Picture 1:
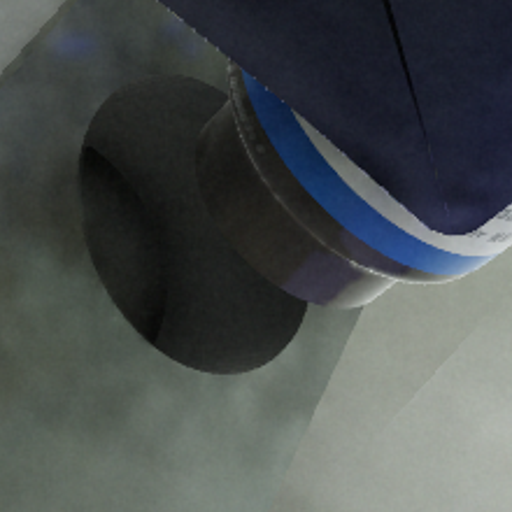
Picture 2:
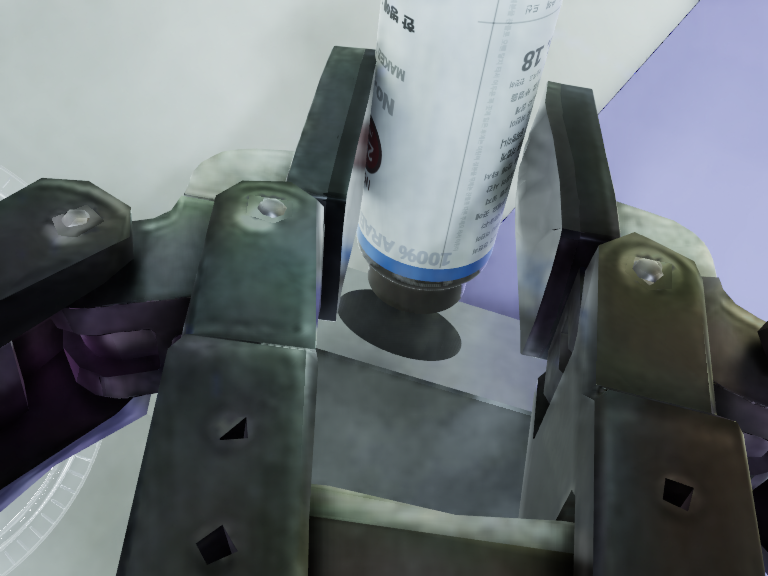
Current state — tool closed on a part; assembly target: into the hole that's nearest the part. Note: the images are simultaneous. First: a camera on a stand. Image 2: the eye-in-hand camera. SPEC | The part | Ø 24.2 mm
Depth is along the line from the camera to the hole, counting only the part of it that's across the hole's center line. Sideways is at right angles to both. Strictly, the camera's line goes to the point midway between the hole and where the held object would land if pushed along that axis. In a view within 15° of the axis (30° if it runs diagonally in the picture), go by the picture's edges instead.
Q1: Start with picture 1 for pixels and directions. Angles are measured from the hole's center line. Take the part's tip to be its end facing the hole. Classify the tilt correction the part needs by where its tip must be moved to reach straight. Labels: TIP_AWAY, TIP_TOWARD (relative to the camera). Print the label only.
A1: TIP_TOWARD
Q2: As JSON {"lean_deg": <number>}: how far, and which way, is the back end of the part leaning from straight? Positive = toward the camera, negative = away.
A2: {"lean_deg": 2.3}
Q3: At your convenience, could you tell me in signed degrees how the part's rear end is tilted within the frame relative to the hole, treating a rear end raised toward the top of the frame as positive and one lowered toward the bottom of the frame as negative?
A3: +22.1°
